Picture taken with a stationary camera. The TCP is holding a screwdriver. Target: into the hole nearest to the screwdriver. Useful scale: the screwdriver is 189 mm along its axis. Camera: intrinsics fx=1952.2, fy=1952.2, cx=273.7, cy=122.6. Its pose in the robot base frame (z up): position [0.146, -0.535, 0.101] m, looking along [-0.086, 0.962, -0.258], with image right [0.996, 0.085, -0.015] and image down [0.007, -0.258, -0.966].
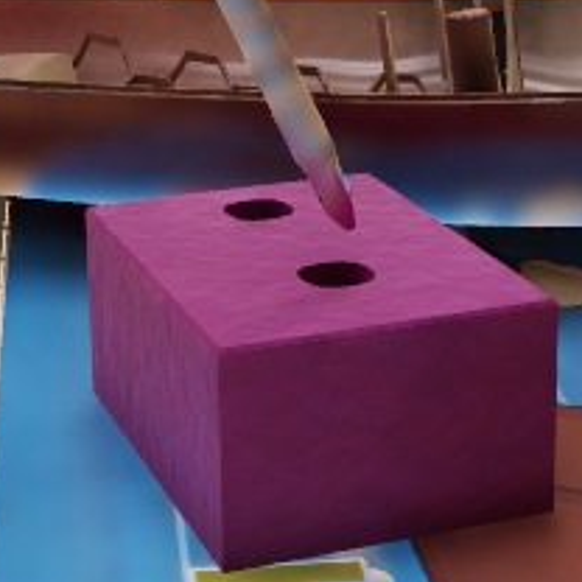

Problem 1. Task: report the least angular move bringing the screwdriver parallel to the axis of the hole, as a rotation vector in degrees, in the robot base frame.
[-12, 22, 0]
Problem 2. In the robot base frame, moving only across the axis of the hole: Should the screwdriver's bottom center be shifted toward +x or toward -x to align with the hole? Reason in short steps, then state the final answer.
Move to the right ≈ -1.8 mm, along [1.00, 0.05, 0.00]
Move away from the viewer ≈ -0.7 mm, along [-0.05, 1.00, 0.00]
x: -1.8 × 1.0 + -0.7 × -0.05 = -1.8 mm
=> -x
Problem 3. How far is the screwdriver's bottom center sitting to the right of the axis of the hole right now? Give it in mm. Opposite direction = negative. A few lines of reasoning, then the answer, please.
Bottom at (351, 228), hole at (336, 274)
Gap along the axis ≈ 5.3 mm
Pushed straight in, it lands at (351, 272)
Its miss has a component of 15.4 px to the right
Scale that way ≈ 8.66 px/mm
Offset = 15.4 / 8.66 = 1.8 mm
=> 1.8
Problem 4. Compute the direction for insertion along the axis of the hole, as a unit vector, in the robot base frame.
[0.00, 0.00, -1.00]
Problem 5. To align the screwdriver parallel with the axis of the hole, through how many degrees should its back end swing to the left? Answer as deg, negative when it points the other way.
-23
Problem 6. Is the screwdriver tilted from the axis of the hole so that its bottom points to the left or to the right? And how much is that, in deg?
Right, 23 deg
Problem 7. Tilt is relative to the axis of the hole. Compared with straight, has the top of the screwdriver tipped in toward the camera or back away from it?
It has tipped 11 degrees in toward the camera.
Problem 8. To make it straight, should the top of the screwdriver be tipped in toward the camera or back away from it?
It should be tipped 11 degrees back away from the camera.
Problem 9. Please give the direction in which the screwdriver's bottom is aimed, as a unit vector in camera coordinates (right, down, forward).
[0.41, 0.82, 0.39]
